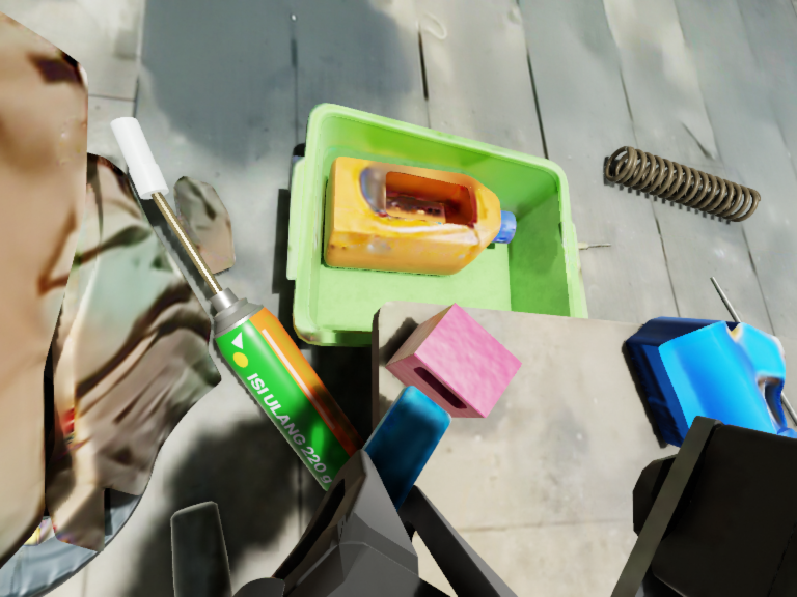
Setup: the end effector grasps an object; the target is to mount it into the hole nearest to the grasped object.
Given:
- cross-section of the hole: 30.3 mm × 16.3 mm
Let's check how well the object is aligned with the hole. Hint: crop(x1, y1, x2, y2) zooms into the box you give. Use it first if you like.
crop(370, 310, 560, 500)
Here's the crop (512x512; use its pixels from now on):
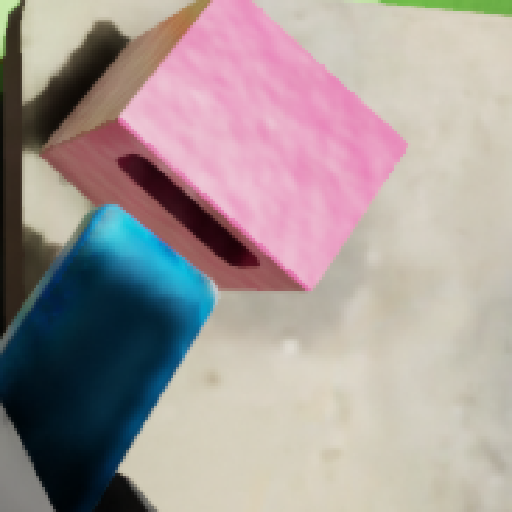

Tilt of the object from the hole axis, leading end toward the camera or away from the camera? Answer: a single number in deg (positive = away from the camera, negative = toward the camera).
1

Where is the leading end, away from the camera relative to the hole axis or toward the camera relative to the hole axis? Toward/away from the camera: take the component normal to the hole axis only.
toward

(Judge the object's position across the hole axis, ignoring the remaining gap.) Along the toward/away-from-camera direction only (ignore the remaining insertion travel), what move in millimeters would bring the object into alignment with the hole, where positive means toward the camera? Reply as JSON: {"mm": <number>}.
{"mm": -14}

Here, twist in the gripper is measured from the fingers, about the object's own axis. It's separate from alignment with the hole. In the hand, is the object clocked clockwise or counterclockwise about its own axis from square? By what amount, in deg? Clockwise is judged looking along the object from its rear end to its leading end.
counterclockwise, 8 degrees

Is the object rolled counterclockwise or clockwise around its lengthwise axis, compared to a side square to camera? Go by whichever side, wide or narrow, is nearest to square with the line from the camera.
clockwise

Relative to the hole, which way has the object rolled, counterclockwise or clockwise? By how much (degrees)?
clockwise, 1 degree
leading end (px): (159, 244)
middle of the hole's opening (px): (186, 211)
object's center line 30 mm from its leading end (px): (57, 404)
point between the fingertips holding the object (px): (25, 455)
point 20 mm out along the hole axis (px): (119, 300)
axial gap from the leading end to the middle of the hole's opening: 11 mm
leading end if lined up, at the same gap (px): (149, 261)
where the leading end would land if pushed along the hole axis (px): (198, 191)
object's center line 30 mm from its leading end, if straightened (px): (46, 396)
